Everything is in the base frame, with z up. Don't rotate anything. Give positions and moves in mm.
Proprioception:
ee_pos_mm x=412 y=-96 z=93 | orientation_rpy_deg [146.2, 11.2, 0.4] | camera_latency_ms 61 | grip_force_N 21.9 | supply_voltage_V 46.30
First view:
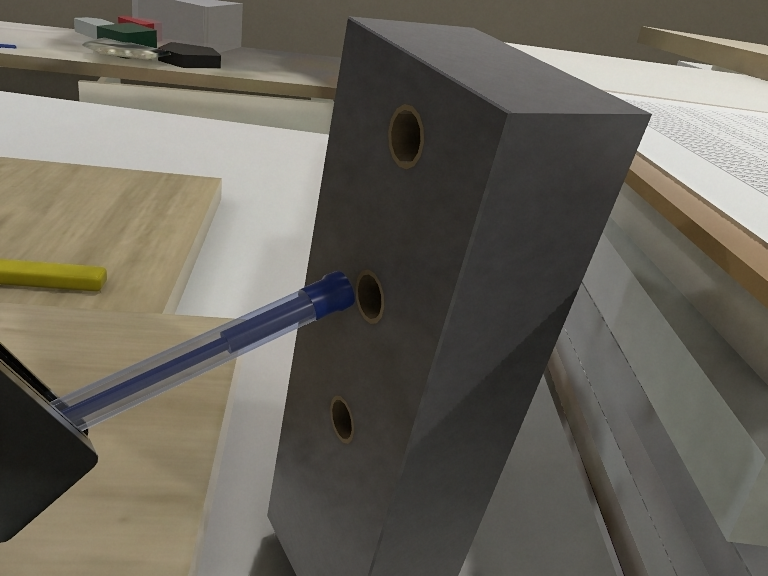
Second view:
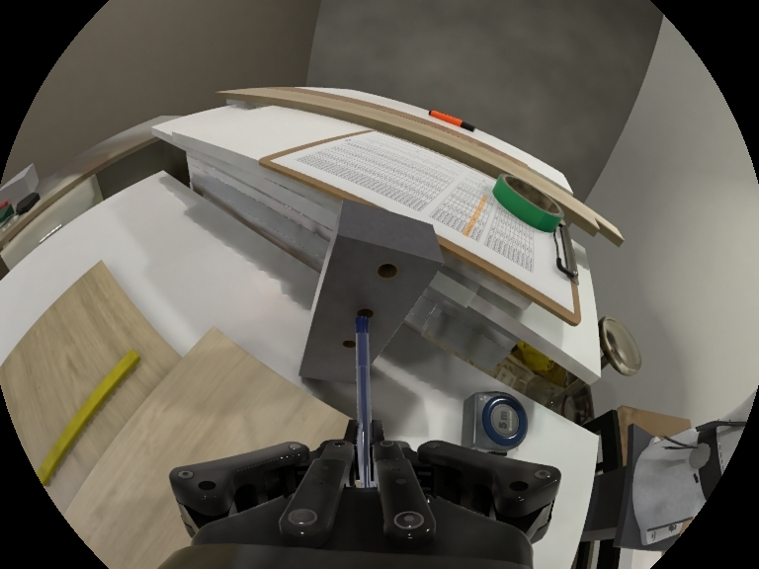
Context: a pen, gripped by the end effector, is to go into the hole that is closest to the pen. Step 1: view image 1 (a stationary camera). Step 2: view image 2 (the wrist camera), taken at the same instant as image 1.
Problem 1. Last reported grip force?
21.9 N
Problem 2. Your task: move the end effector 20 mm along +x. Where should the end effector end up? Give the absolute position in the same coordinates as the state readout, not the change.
x=432 y=-96 z=93
